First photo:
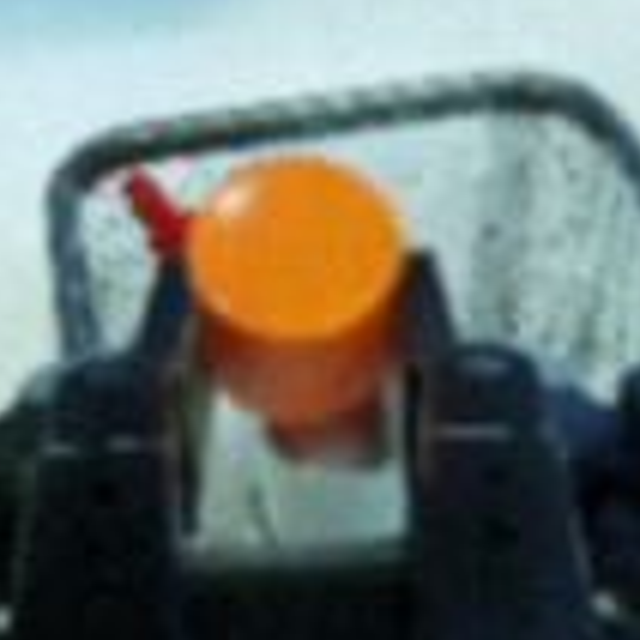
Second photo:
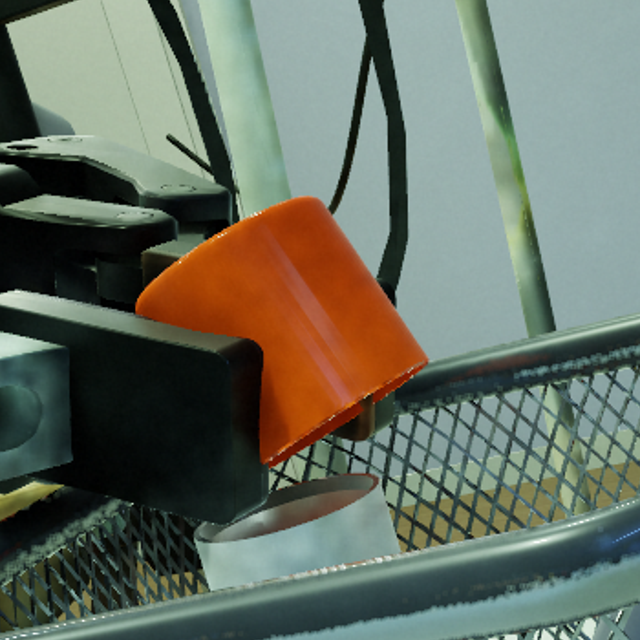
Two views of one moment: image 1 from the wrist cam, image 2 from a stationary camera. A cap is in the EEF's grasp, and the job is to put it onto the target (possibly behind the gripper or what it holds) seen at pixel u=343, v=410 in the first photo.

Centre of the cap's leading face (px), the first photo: (298, 333)
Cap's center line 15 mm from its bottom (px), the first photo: (295, 281)
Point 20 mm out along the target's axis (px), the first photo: (341, 302)
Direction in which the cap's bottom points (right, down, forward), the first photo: [0.01, 0.52, 0.85]
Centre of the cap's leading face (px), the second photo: (339, 420)
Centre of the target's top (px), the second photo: (287, 505)
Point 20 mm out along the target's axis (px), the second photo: (239, 352)
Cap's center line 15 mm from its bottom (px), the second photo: (272, 320)
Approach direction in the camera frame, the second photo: [0.25, 0.95, 0.19]
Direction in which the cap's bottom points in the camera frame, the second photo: [0.55, 0.83, 0.02]
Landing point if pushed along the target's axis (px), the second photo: (358, 483)
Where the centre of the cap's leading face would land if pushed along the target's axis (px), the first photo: (300, 376)
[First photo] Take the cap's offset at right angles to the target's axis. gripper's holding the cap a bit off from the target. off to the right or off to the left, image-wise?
to the left
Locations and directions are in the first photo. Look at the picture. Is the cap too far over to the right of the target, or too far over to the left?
left
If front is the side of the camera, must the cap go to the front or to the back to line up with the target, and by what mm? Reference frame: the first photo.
To the front, 7.0 mm.
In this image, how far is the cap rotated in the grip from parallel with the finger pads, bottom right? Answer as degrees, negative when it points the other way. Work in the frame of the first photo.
0
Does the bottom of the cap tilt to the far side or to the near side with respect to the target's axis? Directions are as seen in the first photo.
Far side
